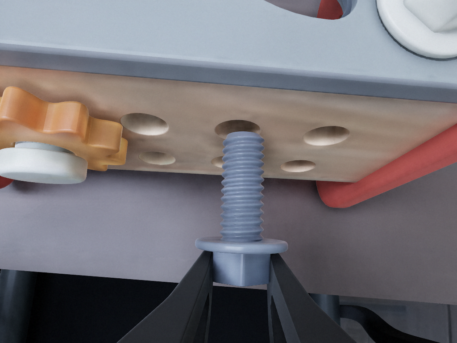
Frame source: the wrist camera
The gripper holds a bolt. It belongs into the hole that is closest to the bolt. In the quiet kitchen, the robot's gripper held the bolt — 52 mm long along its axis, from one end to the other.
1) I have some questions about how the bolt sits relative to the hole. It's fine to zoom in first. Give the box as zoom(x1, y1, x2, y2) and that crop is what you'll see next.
zoom(150, 70, 360, 280)
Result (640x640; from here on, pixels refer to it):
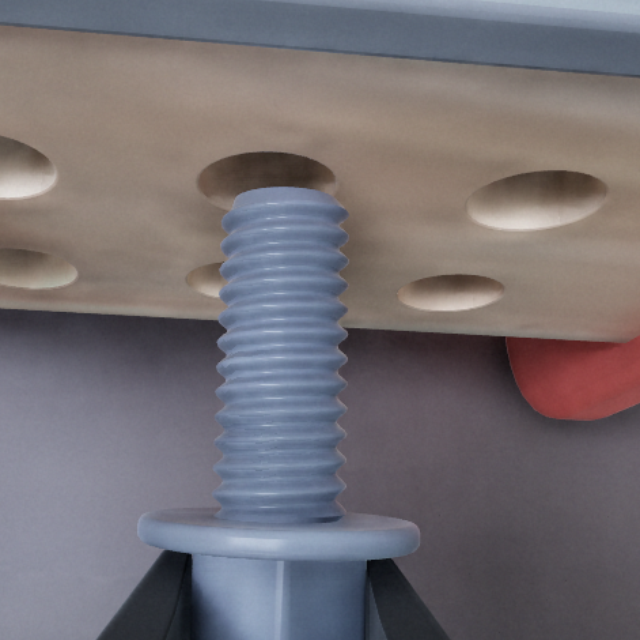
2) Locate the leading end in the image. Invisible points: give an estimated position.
x=289, y=201
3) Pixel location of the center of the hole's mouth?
x=266, y=185
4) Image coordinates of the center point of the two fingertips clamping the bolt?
x=275, y=587
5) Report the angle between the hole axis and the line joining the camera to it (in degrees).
62.6
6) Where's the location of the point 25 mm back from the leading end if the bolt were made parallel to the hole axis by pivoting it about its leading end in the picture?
x=287, y=397
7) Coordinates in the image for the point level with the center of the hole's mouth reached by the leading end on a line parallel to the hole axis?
x=289, y=185
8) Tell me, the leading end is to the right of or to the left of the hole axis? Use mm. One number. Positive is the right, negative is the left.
2.8
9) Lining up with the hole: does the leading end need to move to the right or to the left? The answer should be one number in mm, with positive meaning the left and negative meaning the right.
2.8
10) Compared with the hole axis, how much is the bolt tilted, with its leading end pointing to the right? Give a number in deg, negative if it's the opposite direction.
0.7
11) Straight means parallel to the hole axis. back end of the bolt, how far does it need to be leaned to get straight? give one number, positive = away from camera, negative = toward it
-10.7°
